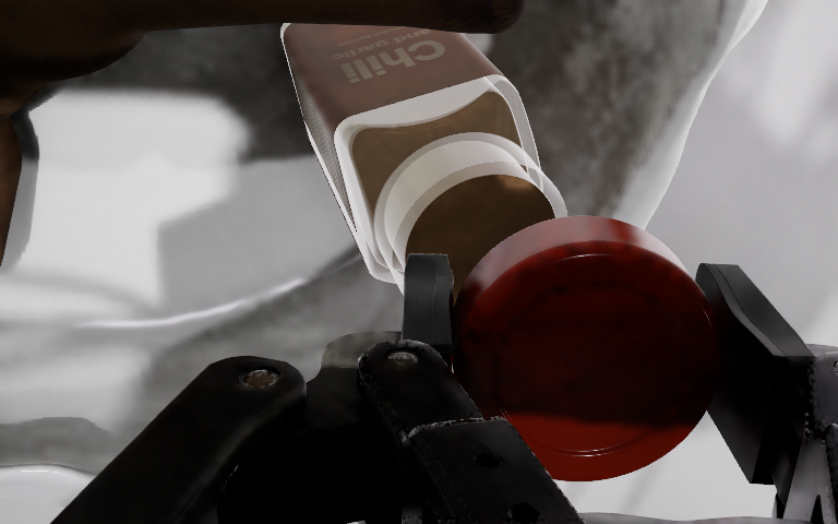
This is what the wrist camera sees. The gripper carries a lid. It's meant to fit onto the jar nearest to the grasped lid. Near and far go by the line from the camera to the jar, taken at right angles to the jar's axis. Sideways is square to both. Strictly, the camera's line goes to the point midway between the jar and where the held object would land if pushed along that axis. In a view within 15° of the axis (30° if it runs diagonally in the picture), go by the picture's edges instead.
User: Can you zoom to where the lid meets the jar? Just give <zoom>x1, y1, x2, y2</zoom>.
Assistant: <zoom>280, 50, 740, 510</zoom>
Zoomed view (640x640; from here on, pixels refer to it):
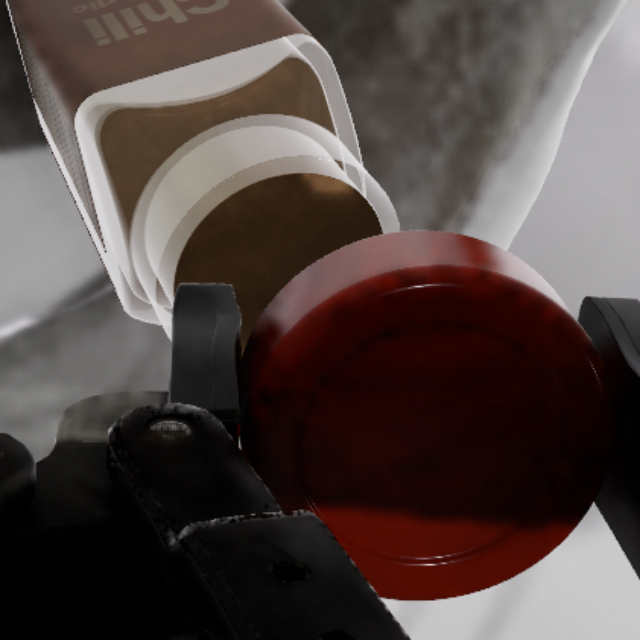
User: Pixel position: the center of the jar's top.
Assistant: [282, 273]
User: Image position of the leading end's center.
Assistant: [409, 393]
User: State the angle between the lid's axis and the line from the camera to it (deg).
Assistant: 26°
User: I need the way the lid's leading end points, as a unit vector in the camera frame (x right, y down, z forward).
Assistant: [-0.01, -0.34, 0.94]
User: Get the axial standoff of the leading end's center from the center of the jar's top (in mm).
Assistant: 32.2 mm
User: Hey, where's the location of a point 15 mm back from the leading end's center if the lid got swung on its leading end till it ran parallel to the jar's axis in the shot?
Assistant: [462, 466]
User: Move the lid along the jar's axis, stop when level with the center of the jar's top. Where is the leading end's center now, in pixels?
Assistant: [318, 268]
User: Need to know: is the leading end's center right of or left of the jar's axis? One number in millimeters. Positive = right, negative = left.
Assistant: 4.8
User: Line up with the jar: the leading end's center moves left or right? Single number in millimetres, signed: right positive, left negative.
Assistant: -4.8
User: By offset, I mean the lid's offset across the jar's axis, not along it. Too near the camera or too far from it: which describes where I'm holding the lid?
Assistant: Too far from it.
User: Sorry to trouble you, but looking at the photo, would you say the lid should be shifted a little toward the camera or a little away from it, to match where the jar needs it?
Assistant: toward
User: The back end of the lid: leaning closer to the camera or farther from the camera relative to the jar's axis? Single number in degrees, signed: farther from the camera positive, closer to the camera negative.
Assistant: -19
